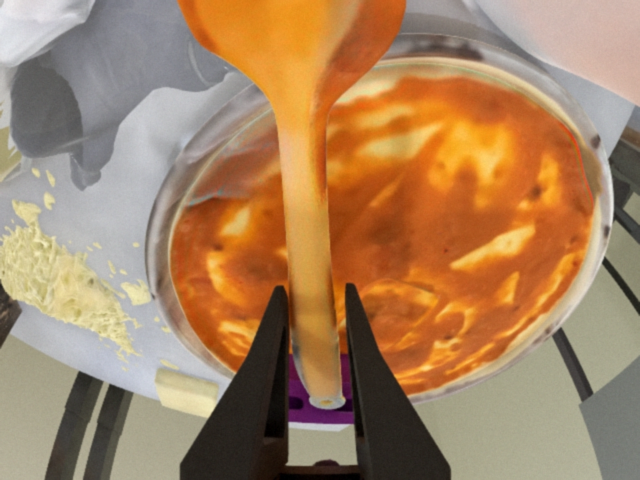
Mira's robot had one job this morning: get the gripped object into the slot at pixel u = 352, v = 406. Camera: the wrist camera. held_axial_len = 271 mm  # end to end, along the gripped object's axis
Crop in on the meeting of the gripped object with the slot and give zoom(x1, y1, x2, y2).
zoom(250, 320, 410, 480)
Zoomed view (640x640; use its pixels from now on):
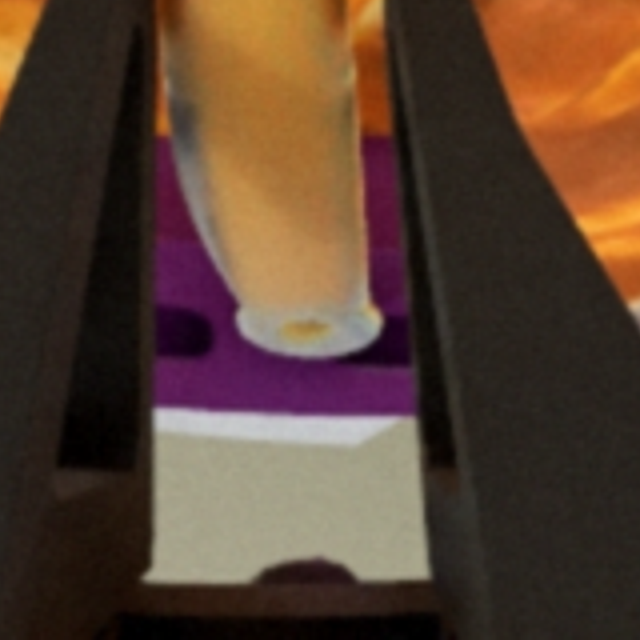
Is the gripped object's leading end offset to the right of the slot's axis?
No
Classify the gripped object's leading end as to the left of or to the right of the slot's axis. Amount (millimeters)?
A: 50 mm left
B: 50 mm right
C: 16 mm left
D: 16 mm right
C
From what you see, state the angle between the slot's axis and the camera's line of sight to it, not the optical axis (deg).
8°
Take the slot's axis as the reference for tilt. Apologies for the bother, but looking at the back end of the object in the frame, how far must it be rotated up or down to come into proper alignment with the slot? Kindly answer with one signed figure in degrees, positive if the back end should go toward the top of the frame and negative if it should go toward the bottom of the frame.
-26°
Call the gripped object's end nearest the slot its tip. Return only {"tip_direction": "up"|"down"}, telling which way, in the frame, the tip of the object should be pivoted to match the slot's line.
{"tip_direction": "up"}
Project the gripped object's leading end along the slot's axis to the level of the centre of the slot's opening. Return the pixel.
x=312, y=348
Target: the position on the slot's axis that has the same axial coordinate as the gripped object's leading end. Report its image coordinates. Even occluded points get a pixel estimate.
x=413, y=344
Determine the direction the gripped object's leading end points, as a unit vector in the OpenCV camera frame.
[0.09, 0.84, 0.54]
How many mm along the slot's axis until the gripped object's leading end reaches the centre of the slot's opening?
Unclear from nearly end-on: probably 0 to 13 mm. A side view would help.
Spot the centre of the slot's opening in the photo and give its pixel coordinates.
x=410, y=344
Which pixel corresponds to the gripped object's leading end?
x=313, y=349
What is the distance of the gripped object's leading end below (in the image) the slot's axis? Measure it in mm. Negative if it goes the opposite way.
0
